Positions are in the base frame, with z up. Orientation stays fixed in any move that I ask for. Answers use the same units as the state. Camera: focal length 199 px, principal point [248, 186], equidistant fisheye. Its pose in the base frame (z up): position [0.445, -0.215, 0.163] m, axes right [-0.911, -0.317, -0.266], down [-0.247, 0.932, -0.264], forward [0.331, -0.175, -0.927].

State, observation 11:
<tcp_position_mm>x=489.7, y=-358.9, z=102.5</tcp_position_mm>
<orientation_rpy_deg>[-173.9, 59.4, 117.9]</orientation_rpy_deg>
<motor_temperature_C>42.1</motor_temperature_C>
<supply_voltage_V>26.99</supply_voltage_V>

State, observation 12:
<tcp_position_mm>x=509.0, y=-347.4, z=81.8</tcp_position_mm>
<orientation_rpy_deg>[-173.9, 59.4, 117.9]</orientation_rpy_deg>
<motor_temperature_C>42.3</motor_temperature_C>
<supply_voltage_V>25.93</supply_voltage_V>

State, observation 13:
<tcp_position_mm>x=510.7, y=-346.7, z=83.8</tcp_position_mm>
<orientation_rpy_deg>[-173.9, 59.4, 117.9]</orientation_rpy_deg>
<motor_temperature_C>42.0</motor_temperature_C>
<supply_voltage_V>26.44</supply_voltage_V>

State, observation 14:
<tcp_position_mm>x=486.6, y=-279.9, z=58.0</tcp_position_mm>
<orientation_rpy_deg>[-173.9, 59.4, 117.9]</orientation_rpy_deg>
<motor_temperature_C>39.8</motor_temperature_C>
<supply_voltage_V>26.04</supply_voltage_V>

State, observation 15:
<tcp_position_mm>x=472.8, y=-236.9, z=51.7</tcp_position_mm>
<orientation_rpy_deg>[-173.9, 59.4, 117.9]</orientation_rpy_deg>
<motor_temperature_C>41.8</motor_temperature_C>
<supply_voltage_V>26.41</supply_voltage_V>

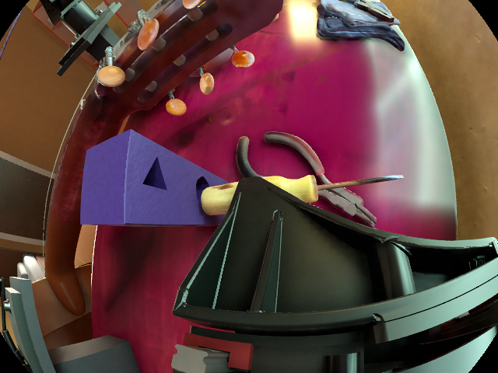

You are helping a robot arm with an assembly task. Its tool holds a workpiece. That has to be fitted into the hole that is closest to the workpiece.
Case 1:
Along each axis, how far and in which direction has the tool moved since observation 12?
x=-36.2, y=110.5, z=-30.1
